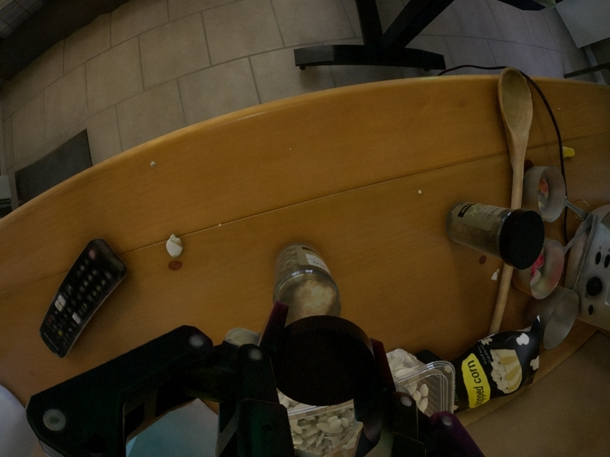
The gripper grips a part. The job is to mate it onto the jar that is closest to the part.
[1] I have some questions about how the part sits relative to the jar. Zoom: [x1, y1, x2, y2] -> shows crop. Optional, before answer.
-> [220, 210, 420, 410]
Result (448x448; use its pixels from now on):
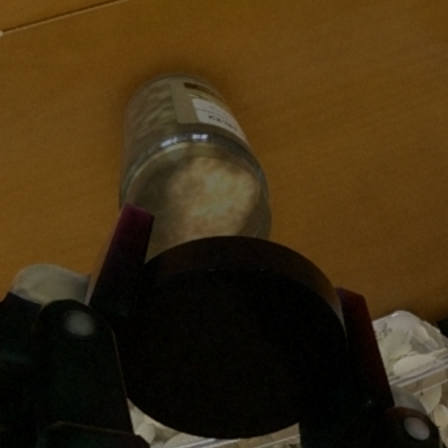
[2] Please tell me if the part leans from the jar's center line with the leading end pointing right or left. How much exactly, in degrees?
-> Right, 9°
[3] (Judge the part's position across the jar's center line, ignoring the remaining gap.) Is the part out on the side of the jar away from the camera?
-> Yes
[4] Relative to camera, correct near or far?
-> Near
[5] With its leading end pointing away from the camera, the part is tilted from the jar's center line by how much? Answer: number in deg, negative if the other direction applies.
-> -1
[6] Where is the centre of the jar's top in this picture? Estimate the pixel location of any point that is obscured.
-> (199, 226)
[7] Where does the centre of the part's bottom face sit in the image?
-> (229, 329)
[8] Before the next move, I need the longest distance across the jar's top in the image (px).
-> 148 px
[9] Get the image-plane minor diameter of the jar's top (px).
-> 129 px
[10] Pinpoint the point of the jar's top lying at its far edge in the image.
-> (213, 286)
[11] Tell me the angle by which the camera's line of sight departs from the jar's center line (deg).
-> 27°
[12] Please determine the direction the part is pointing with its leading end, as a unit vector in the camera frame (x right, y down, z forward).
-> [0.07, -0.22, 0.97]
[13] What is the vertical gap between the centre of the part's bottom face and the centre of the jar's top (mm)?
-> 37 mm
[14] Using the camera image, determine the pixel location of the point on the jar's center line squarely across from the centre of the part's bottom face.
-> (219, 311)
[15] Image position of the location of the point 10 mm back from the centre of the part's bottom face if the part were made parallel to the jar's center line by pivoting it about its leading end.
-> (237, 360)
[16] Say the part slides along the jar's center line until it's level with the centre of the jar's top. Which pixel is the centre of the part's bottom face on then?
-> (207, 241)
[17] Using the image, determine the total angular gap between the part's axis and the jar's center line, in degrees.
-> 9°
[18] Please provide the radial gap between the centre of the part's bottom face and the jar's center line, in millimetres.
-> 5 mm
